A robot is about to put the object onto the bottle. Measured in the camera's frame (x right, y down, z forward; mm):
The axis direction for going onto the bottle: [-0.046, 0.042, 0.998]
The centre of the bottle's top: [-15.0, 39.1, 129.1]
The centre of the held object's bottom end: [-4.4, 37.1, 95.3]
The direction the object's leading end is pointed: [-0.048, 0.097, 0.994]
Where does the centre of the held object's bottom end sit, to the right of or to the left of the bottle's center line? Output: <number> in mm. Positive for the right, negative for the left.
9.0

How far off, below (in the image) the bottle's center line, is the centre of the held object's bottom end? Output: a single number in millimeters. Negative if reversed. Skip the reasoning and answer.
-0.5

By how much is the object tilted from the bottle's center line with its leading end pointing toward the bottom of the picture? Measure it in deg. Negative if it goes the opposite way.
3

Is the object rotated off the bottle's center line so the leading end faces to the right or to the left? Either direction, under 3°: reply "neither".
neither
